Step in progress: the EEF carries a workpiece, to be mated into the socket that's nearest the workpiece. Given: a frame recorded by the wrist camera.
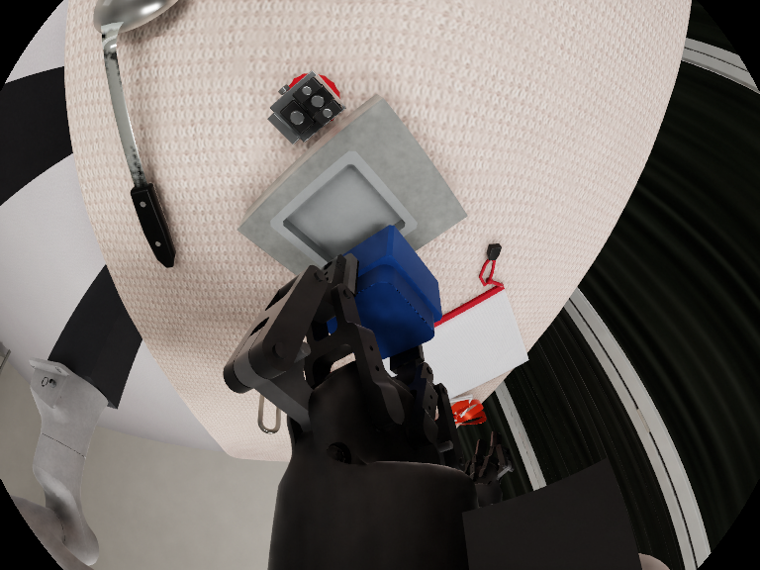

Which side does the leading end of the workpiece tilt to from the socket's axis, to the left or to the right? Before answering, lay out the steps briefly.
Leading end at (381, 274)
50 mm back along its center line: (376, 325)
If it were straight, that would be at (393, 328)
The difference has a component of 17.3 px to the left
At about 1.69 px/mm, that's 17.3 / 1.69 = 10.2 mm
Its tail end leans asin(10.2 / 50) = 12° that way, so its leading end points to the right
Answer: right

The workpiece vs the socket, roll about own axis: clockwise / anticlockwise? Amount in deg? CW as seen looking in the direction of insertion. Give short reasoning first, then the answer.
Across its leading end, its midline runs from (350, 292) to (417, 254)
Matched to the socket, that would run from (350, 292) to (417, 254)
So it's rolled about 0°
Answer: 0 degrees

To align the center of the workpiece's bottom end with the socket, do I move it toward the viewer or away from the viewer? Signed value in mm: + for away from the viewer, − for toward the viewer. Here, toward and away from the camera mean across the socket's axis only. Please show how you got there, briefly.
Leading end at (381, 274), socket at (344, 223)
Gap along the axis ≈ 16.6 mm
Pushed straight in, it lands at (378, 260)
Its miss has a component of 42.5 px away from the viewer
Scale that way ≈ 1.15 px/mm
Offset = 42.5 / 1.15 = 37.0 mm
Answer: -37.0

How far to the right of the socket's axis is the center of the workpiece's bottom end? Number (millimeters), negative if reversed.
+19.8

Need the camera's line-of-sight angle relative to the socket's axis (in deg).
30 degrees

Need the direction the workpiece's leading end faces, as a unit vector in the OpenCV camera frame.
[0.08, -0.62, 0.78]

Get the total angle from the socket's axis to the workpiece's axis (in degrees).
13 degrees
